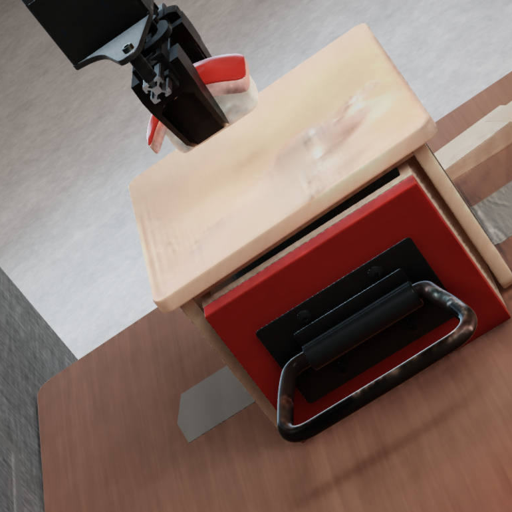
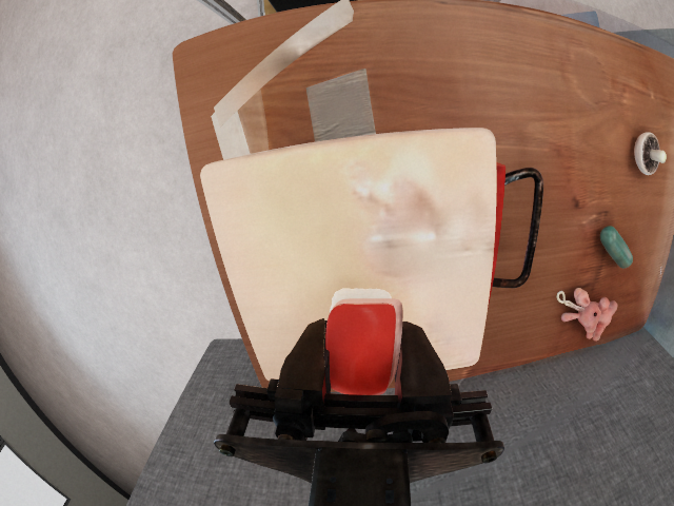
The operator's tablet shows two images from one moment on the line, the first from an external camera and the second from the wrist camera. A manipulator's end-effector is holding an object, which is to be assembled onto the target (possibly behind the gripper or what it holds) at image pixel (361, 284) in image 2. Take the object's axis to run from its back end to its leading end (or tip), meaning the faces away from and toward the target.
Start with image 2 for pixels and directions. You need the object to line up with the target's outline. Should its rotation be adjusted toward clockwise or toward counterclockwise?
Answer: It should be adjusted toward counterclockwise.
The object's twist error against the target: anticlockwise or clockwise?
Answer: The twist error is clockwise.
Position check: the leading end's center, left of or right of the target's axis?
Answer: left
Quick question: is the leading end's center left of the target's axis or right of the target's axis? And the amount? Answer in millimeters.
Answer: 1.0 mm left
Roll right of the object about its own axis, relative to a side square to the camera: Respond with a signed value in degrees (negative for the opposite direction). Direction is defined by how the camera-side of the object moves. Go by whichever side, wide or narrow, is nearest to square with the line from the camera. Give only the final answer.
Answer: 1
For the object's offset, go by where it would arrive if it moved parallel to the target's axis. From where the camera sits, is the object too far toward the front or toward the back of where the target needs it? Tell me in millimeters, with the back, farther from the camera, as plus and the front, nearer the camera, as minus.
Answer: +9.0 mm
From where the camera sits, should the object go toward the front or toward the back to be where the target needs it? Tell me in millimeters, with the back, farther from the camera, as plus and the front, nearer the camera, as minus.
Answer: -9.0 mm
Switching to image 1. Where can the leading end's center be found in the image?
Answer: (220, 122)
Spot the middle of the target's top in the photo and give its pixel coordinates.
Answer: (265, 153)
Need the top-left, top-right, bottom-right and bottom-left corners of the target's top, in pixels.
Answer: (125, 182), (363, 19), (432, 118), (153, 306)
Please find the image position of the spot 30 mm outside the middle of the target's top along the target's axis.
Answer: (232, 108)
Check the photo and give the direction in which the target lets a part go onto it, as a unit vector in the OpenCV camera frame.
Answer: [0.56, 0.71, 0.43]
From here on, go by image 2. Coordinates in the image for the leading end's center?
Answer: (361, 327)
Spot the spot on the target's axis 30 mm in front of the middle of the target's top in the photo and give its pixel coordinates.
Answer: (362, 316)
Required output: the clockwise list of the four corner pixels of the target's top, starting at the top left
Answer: (196, 166), (496, 128), (478, 365), (266, 383)
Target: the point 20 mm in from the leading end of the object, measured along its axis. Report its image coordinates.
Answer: (360, 356)
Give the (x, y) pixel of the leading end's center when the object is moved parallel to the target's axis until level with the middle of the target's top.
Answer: (360, 298)
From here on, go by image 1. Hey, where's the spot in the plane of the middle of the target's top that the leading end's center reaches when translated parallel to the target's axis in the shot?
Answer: (249, 162)
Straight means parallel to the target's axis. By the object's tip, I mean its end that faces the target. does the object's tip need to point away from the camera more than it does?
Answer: yes
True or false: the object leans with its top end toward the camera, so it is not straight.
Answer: False
